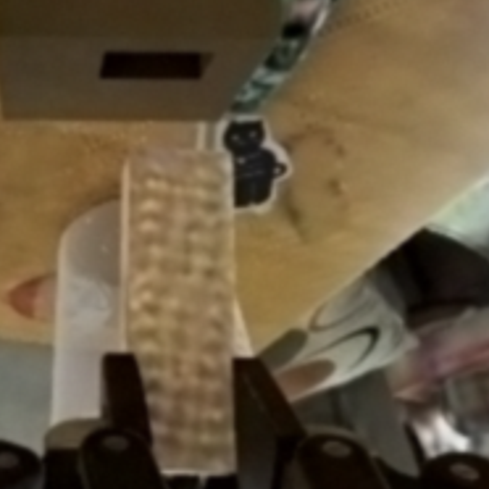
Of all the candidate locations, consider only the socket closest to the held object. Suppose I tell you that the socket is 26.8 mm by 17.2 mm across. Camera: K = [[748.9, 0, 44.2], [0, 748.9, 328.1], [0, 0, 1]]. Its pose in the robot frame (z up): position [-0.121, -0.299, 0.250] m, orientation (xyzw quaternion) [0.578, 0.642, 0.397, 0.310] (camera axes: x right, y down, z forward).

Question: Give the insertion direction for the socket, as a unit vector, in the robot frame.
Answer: [-0.46, 0.00, -0.89]

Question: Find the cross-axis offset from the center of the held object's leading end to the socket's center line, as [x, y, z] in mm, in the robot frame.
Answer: [3.8, -3.9, -1.9]

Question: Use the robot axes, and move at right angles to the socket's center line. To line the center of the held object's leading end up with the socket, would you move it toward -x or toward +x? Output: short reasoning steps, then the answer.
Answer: Move to the right ≈ -5.1 mm, along [-0.27, 0.95, 0.14]
Move away from the viewer ≈ 2.9 mm, along [0.85, 0.31, -0.43]
x: -5.1 × -0.27 + 2.9 × 0.85 = 3.8 mm
Answer: +x

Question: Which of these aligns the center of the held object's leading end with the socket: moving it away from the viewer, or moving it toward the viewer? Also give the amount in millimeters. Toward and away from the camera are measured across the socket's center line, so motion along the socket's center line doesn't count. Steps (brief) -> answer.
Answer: Leading end at (175, 162), socket at (154, 66)
Gap along the axis ≈ 25.4 mm
Pushed straight in, it lands at (175, 60)
Its miss has a component of 4.6 px toward the viewer
Scale that way ≈ 1.61 px/mm
Offset = 4.6 / 1.61 = 2.9 mm
Answer: Away, 2.9 mm

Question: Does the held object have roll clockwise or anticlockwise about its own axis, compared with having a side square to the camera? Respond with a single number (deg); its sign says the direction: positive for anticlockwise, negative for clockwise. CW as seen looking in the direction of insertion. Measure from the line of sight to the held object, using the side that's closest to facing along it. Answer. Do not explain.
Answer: -11

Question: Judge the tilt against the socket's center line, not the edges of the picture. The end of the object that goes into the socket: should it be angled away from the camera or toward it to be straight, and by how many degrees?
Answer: Toward the camera, 10°

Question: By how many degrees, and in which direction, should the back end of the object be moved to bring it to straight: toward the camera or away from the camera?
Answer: 10°, away from the camera

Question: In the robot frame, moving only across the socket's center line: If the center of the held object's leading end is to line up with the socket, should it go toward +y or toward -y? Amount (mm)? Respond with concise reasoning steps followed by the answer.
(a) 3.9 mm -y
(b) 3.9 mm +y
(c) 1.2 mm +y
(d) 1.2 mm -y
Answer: Move to the right ≈ -5.1 mm, along [-0.27, 0.95, 0.14]
Move away from the viewer ≈ 2.9 mm, along [0.85, 0.31, -0.43]
y: -5.1 × 0.95 + 2.9 × 0.31 = -3.9 mm
Answer: a
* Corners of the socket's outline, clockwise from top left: (104, 51), (215, 52), (200, 79), (98, 78)
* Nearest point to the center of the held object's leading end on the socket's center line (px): (154, 165)
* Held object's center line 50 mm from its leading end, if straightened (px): (175, 366)
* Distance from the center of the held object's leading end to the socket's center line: 5.8 mm
